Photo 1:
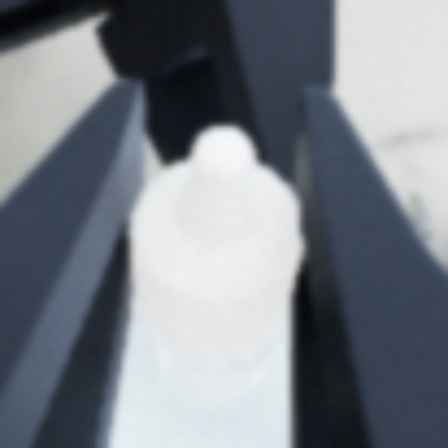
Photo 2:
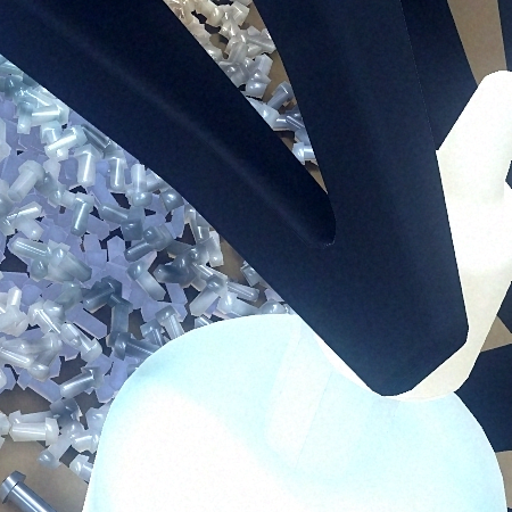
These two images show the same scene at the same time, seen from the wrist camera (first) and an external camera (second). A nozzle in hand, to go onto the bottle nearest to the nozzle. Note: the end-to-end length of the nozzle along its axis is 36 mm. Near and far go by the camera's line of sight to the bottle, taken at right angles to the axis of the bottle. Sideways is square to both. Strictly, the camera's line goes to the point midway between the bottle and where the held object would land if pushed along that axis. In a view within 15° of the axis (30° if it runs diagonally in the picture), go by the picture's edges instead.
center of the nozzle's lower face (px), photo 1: (213, 289)
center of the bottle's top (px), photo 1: (225, 321)
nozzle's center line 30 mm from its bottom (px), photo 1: (212, 173)
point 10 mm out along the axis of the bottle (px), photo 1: (237, 292)
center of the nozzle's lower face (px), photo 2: (393, 337)
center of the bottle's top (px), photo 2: (359, 331)
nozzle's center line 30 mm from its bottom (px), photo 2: (496, 132)
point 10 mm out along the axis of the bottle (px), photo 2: (382, 269)
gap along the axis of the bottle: 1.9 mm
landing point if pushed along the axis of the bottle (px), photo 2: (388, 348)
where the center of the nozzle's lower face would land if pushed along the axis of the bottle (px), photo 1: (211, 295)
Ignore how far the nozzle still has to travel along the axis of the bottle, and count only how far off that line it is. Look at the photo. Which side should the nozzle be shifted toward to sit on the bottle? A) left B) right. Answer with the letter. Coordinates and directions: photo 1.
B
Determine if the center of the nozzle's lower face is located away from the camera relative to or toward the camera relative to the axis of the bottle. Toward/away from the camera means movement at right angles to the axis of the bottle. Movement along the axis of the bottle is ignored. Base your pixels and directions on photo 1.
away
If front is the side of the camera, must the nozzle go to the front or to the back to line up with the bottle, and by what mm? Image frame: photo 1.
To the front, 2.4 mm.
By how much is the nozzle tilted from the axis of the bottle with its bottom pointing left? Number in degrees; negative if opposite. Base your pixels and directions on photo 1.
-5.8
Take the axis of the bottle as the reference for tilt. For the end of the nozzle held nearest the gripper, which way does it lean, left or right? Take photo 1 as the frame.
left
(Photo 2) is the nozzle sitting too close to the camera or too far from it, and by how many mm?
too close to the camera, 0.8 mm
